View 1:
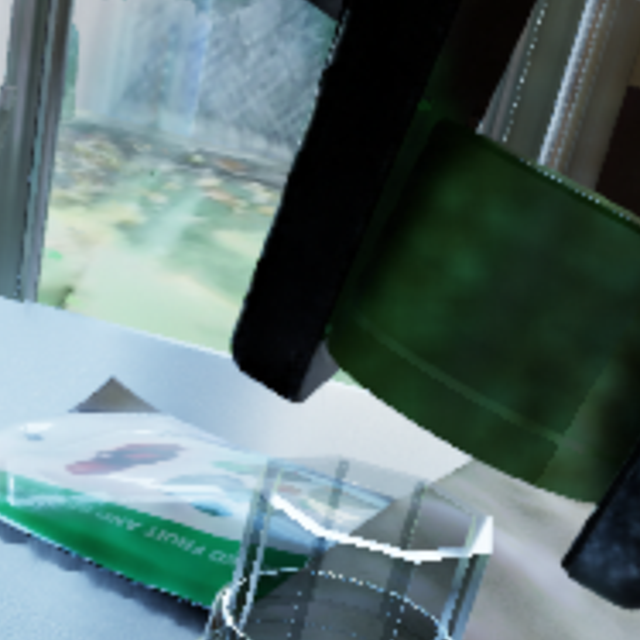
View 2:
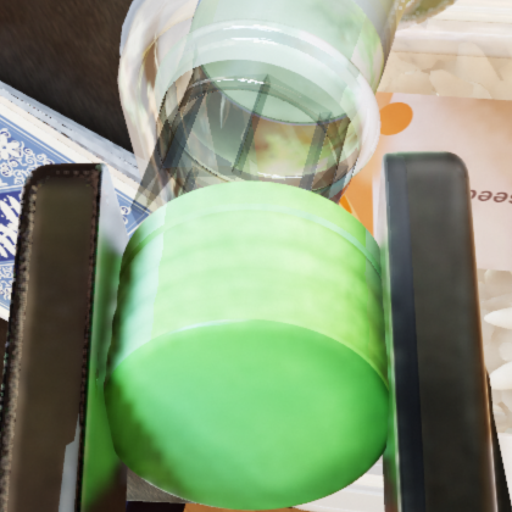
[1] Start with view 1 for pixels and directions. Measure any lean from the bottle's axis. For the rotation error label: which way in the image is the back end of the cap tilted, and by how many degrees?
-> Right, 12°
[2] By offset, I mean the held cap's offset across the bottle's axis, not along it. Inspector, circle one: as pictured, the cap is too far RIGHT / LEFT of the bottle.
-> Right
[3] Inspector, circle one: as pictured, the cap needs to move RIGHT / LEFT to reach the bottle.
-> Left
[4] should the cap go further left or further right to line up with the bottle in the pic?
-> further left
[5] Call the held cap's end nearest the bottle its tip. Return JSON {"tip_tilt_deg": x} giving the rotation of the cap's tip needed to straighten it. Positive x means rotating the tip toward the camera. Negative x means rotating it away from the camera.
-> {"tip_tilt_deg": -5}
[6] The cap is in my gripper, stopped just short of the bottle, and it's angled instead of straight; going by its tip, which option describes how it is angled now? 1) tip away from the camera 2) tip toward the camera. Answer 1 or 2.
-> 2
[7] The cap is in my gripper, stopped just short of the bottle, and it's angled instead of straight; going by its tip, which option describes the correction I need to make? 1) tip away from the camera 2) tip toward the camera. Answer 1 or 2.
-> 1
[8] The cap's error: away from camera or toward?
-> Away from the camera.
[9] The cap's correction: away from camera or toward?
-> Toward the camera.
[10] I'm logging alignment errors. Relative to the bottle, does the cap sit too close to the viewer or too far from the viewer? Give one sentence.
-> It sits too far from the viewer.
